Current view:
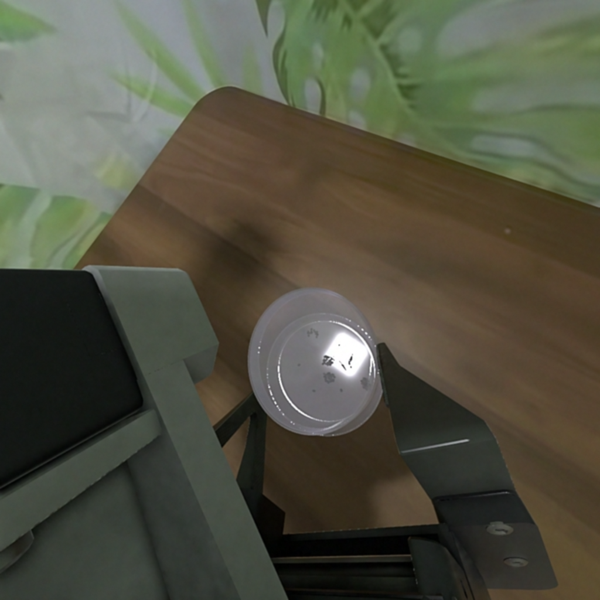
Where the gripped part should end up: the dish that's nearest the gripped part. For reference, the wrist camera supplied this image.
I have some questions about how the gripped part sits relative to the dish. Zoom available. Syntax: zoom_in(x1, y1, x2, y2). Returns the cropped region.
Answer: zoom_in(200, 230, 460, 490)
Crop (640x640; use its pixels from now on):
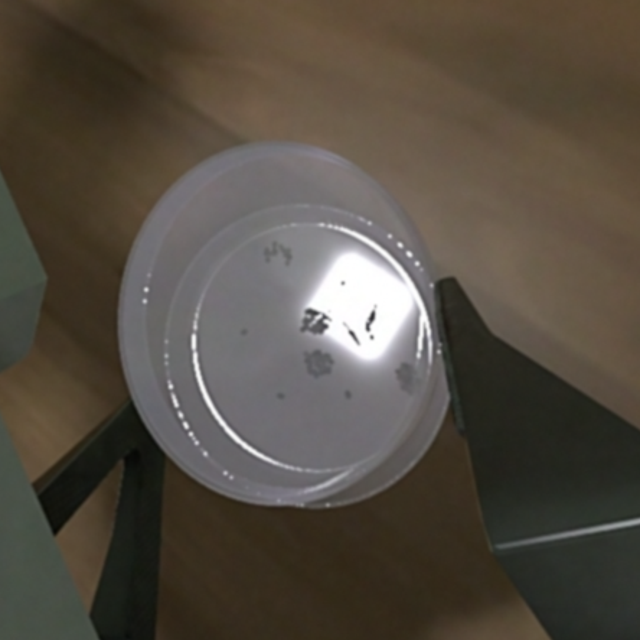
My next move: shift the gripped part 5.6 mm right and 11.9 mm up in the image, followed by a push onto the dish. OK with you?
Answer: No. That move goes the wrong way. Tilt the gripped part's rear end 16 degrees right and 3 degrees down in the image, pivoting on its leading end. Move the gripped part 5.6 mm right and 11.9 mm down in the image. Then slide it straight on.
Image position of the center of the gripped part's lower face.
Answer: (272, 308)
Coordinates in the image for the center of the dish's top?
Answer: (300, 347)
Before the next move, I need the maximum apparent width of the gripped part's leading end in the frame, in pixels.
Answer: 342 px
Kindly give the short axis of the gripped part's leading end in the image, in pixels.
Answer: 300 px
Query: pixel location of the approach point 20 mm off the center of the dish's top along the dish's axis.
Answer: (292, 354)
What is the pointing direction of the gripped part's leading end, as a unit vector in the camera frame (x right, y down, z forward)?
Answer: [0.47, 0.23, 0.85]
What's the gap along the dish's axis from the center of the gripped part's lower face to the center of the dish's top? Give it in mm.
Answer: Hard to tell when looking along the axis: roughly 10 to 28 mm. A look from the side would settle it.
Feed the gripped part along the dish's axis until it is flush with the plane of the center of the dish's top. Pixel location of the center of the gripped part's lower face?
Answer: (282, 306)
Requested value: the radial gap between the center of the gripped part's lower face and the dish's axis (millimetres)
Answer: 13.2 mm
